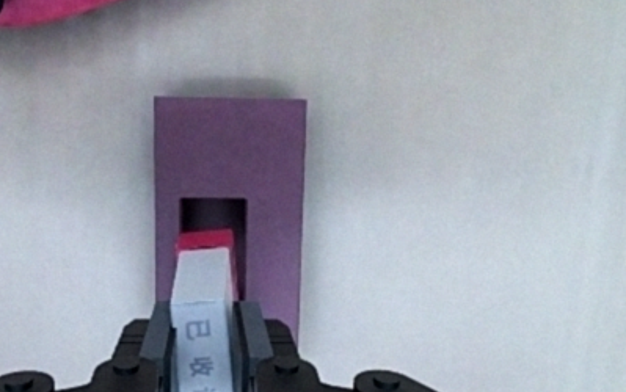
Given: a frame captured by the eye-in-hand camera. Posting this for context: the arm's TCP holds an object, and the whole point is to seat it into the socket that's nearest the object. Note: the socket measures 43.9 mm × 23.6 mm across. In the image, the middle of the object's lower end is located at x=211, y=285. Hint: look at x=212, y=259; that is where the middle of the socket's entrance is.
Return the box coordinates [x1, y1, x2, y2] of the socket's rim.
[179, 197, 247, 318]
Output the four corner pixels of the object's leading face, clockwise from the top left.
x=179, y=233, x=232, y=228, x=241, y=335, x=190, y=340
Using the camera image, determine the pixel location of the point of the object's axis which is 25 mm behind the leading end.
x=209, y=310
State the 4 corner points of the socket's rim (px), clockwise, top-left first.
x=179, y=197, x=247, y=198, x=245, y=318, x=179, y=318
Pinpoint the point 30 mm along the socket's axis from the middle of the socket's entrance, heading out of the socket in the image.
x=211, y=284
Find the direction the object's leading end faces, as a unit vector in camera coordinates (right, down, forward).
[-0.04, -0.17, 0.99]
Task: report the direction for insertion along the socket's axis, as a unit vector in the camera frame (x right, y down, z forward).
[-0.06, -0.17, 0.98]
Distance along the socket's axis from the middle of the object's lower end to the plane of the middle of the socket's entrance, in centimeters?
Hard to tell from nearly end-on: roughly 0 to 1.6 cm. A look from the side would help.
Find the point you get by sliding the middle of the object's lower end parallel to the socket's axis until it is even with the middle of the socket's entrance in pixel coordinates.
x=211, y=278
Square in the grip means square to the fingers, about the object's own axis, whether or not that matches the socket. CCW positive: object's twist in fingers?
+6°
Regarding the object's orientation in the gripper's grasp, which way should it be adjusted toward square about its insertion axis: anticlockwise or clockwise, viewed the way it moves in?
Clockwise
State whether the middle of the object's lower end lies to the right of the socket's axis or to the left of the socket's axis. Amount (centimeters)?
0.0 cm
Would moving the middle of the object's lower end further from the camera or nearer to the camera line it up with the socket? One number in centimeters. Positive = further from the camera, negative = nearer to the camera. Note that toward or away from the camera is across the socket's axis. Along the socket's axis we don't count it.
-0.7
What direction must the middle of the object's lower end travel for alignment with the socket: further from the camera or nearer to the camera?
nearer
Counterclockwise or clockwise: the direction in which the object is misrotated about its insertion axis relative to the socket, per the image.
counterclockwise
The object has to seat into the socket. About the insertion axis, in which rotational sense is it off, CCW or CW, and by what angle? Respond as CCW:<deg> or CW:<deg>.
CCW:6
